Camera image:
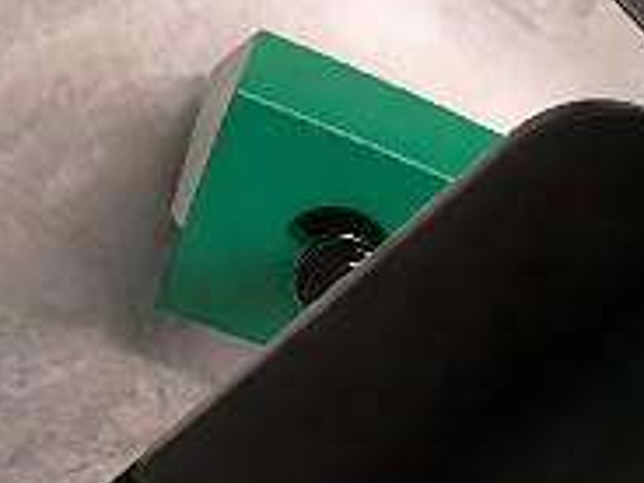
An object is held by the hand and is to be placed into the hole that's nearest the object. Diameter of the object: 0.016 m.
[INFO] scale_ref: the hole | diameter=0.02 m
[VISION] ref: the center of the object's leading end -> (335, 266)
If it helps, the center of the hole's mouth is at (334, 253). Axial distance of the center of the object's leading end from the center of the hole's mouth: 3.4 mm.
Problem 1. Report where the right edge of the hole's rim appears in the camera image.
(392, 259)
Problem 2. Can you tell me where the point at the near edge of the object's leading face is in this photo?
(338, 229)
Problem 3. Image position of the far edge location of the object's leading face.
(333, 300)
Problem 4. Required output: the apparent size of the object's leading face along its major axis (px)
89 px
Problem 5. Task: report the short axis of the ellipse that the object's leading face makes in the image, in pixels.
69 px
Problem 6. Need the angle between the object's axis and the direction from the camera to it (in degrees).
39°
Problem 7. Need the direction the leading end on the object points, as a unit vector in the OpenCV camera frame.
[-0.20, -0.57, 0.80]
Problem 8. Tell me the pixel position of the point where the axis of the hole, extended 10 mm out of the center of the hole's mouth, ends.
(330, 292)
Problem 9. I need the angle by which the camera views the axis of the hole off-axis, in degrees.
40°
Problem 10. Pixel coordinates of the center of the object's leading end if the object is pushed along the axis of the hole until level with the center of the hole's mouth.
(337, 253)
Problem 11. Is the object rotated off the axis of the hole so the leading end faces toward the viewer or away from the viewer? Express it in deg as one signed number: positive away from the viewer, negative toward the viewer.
+5
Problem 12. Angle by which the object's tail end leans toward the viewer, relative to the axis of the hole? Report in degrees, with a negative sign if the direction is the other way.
+5
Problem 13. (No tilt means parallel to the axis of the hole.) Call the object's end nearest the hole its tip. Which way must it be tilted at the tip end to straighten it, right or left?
right
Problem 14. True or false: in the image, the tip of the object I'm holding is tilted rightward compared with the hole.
False
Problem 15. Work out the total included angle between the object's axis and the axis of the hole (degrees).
16°
